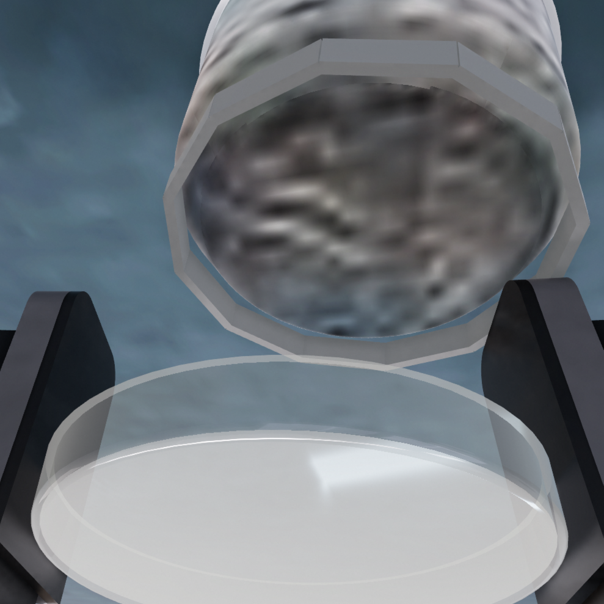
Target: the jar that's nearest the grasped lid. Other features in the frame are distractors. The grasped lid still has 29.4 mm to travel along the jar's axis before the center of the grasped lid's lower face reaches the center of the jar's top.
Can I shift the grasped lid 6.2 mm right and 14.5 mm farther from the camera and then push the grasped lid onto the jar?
No. That move goes the wrong way. Swing the grasped lid's tail end 5° left, pivoting on its leading end. Move the grasped lid 6.2 mm right and 14.5 mm closer to the camera. Then slide it straight on.
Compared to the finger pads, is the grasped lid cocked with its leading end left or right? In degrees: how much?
0°
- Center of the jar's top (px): (359, 250)
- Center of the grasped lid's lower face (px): (287, 502)
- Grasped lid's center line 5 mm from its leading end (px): (287, 541)
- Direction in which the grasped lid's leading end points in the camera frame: [0.08, -0.79, 0.61]
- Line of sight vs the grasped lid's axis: 65°
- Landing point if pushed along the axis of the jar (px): (308, 319)
